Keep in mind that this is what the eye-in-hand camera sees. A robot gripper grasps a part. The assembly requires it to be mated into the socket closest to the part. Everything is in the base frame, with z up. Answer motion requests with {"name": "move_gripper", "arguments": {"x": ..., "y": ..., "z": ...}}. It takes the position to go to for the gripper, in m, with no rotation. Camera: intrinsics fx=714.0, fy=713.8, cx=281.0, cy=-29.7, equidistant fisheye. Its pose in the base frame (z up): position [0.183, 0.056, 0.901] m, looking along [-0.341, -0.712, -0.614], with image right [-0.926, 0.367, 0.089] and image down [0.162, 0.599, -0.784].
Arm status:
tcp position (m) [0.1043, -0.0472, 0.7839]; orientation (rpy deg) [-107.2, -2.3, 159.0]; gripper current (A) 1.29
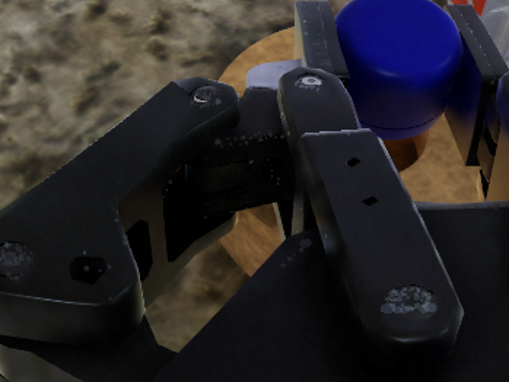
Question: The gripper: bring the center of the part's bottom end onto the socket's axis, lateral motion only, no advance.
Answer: {"name": "move_gripper", "arguments": {"x": 0.1039, "y": -0.0524, "z": 0.7839}}
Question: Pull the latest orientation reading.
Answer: [-107.2, -2.3, 159.0]
